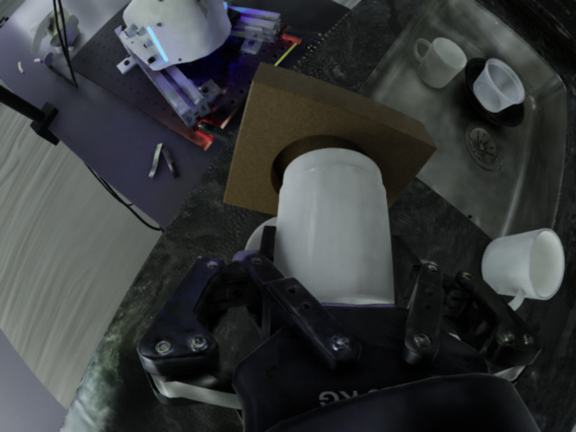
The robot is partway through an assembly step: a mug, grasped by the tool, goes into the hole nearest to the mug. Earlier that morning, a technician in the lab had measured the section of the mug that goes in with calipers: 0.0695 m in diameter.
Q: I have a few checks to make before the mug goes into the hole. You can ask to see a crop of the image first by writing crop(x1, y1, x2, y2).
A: crop(170, 20, 460, 310)
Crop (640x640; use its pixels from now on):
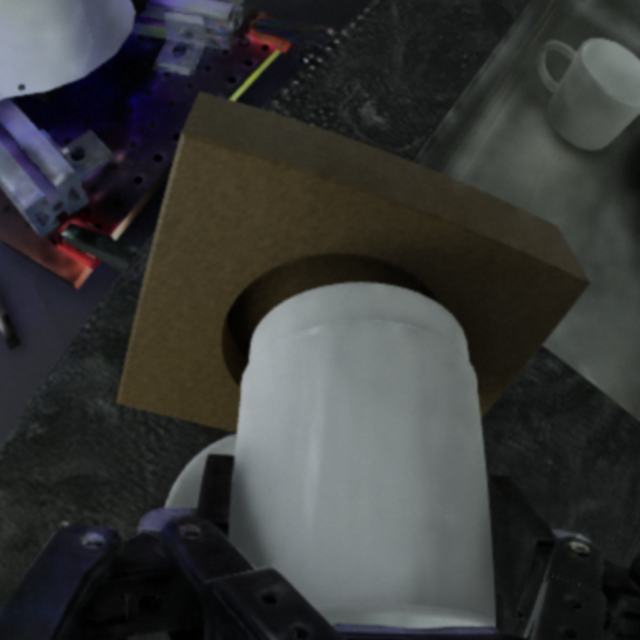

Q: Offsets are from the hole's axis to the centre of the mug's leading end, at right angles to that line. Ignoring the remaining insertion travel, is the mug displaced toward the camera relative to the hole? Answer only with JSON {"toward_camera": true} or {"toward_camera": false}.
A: {"toward_camera": true}

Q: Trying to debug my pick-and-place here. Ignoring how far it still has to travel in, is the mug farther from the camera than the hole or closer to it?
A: Closer

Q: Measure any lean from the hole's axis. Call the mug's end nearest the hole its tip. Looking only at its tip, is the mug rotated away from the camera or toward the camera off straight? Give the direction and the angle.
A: Toward the camera, 12.3°

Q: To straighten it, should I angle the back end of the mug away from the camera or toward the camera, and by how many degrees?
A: Toward the camera, 12.3 degrees

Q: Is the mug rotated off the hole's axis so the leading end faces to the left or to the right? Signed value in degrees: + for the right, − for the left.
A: +3.2

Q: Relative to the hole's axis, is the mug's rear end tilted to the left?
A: yes
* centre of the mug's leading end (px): [358, 351]
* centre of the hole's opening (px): [335, 349]
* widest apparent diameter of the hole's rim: 227 px
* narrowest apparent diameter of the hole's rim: 171 px
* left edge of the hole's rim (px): [223, 357]
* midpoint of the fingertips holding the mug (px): [356, 486]
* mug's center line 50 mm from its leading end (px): [359, 504]
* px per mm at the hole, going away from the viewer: 2.3
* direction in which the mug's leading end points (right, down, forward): [0.07, -0.88, 0.47]
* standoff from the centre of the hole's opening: 10.2 mm
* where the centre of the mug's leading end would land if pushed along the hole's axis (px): [356, 330]
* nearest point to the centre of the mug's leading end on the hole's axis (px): [336, 370]
